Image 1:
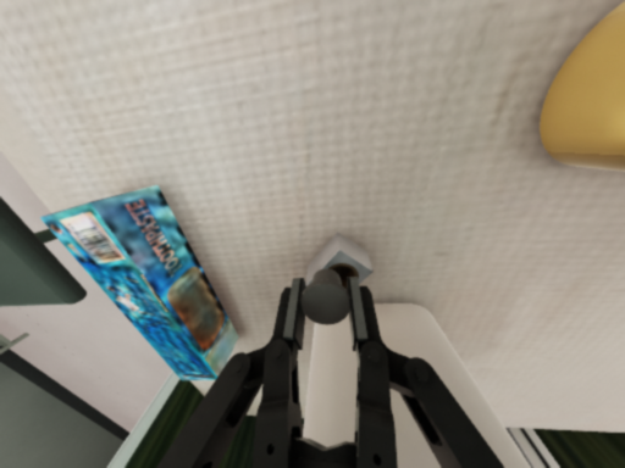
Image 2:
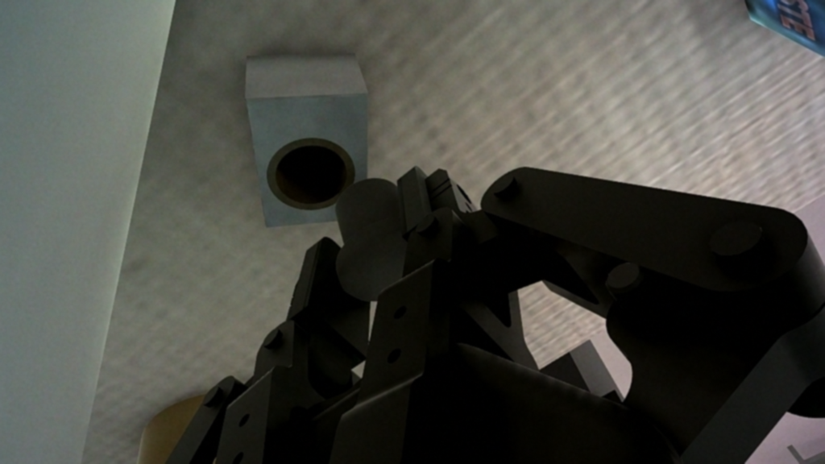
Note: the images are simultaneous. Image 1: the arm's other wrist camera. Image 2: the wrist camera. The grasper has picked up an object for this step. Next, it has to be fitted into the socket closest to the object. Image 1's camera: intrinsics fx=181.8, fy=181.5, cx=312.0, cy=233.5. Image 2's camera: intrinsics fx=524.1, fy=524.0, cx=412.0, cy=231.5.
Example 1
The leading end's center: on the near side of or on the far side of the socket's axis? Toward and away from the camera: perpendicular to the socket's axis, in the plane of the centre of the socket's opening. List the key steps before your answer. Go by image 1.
Image 1: leading end at (326, 280), socket at (341, 276)
Image 2: leading end at (367, 202), socket at (311, 175)
Let g be the gap along the axis, d the offset away from image 1's camera, and s the offset to the right in image 1
s ≈ -11.9 mm
In image 1 it looks 1.7 mm out along the axis: 0.65 g + 0.76 d + 0.04 s = 1.7
In image 2 it looks 9.9 mm out along the axis: 0.57 g - 0.65 d + 0.5 s = 9.9
Solving: g = 15.7 mm, d = -10.6 mm
So: near side

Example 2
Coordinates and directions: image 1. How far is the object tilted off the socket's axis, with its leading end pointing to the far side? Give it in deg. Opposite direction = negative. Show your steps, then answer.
Leading end at (326, 280)
20 mm back along its center line: (325, 297)
If it were straight, that would be at (326, 301)
The difference has a component of 3.4 px to the near side
At about 1.12 px/mm, that's 3.4 / 1.12 = 3.0 mm
Its rear end leans asin(3.0 / 20) = 9° that way, so its leading end points to the far side
So: 9

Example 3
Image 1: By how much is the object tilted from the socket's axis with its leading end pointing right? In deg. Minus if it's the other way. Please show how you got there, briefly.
Leading end at (326, 280)
20 mm back along its center line: (325, 297)
If it were straight, that would be at (326, 301)
The difference has a component of 0.5 px left
At about 1.55 px/mm, that's 0.5 / 1.55 = 0.3 mm
Its rear end leans asin(0.3 / 20) = 1° that way, so its leading end points right
So: 1

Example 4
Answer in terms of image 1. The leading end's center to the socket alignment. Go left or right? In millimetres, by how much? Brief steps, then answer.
Leading end at (326, 280), socket at (341, 276)
Gap along the axis ≈ 15.8 mm
Pushed straight in, it lands at (326, 267)
Its miss has a component of 14.4 px left
Scale that way ≈ 1.21 px/mm
Offset = 14.4 / 1.21 = 11.9 mm
So: right, 11.9 mm
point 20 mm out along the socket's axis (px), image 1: (343, 294)
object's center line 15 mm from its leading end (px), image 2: (381, 236)
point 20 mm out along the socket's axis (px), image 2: (316, 214)
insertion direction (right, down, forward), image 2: [-0.22, -0.65, 0.73]
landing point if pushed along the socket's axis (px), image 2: (360, 173)
